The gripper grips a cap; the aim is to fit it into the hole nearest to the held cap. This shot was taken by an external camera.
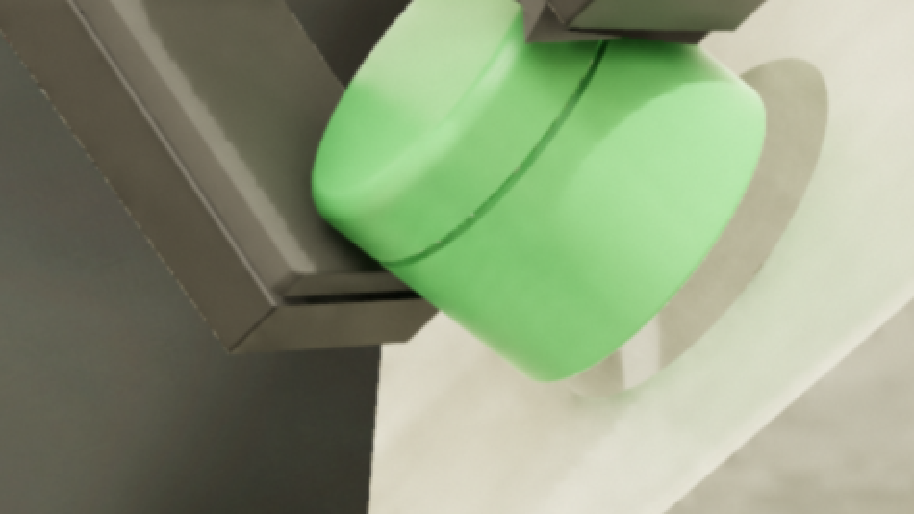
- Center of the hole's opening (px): (690, 226)
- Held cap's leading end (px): (642, 236)
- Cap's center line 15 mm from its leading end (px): (515, 134)
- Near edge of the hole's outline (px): (756, 273)
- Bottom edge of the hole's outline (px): (571, 389)
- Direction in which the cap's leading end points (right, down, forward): [0.74, 0.58, 0.35]
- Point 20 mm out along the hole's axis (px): (518, 99)
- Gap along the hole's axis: 3.1 mm
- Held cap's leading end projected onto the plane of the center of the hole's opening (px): (669, 255)
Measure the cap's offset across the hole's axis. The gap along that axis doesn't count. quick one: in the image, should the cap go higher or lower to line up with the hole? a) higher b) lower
a
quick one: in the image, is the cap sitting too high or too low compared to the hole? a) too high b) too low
b
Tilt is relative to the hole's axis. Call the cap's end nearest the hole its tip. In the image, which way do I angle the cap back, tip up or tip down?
Tip up
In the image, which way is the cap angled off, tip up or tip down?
Tip down
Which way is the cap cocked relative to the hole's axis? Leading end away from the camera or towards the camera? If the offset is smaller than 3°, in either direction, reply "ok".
ok
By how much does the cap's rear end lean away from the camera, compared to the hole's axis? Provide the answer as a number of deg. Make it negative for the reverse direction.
2
